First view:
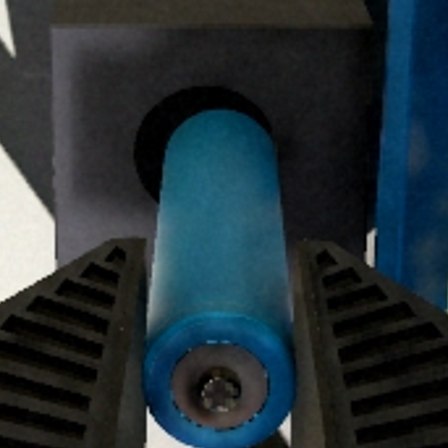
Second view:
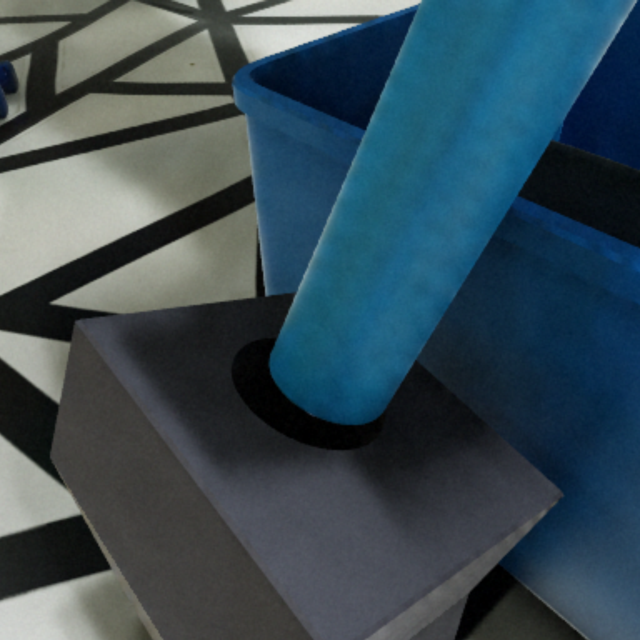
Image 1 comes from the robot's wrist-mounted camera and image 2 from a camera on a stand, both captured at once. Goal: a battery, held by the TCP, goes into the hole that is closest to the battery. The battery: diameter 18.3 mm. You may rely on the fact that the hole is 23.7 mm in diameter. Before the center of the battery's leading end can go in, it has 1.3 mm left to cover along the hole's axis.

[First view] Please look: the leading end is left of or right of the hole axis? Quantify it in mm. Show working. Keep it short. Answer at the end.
Leading end at (220, 160), hole at (205, 153)
Gap along the axis ≈ 1.3 mm
Pushed straight in, it lands at (220, 157)
Its miss has a component of 14.6 px right
Scale that way ≈ 6.04 px/mm
Offset = 14.6 / 6.04 = 2.4 mm
Final answer: Right, 2.4 mm
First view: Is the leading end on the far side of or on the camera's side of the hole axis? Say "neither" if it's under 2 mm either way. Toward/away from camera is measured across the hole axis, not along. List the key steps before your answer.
The first view: leading end at (220, 160), hole at (205, 153)
The second view: leading end at (327, 382), hole at (309, 389)
Let g be the gap along the axis, d the offset away from the first view's camera, and s the offset to the right in the first view
s ≈ 2.4 mm
In the first view it looks 1.1 mm out along the axis: 0.38 g + 0.92 d - 0.01 s = 1.1
In the second view it looks 2.1 mm out along the axis: 0.82 g - 0.29 d + 0.49 s = 2.1
Solving: g = 1.4 mm, d = 0.7 mm
Final answer: neither
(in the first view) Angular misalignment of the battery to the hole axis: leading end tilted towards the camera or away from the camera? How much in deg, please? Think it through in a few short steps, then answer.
Leading end at (220, 160)
50 mm back along its center line: (219, 313)
If it were straight, that would be at (226, 312)
The difference has a component of 1.3 px away from the camera
At about 7.07 px/mm, that's 1.3 / 7.07 = 0.2 mm
Its rear end leans asin(0.2 / 50) = 0° that way
Final answer: 0°
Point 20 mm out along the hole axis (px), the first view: (206, 204)
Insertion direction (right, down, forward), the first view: [0.00, -0.23, 0.97]
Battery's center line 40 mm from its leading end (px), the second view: (469, 106)
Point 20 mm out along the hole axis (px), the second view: (369, 272)
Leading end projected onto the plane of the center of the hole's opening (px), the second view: (323, 388)
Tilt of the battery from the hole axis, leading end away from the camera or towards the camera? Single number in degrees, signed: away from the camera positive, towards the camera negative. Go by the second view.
1
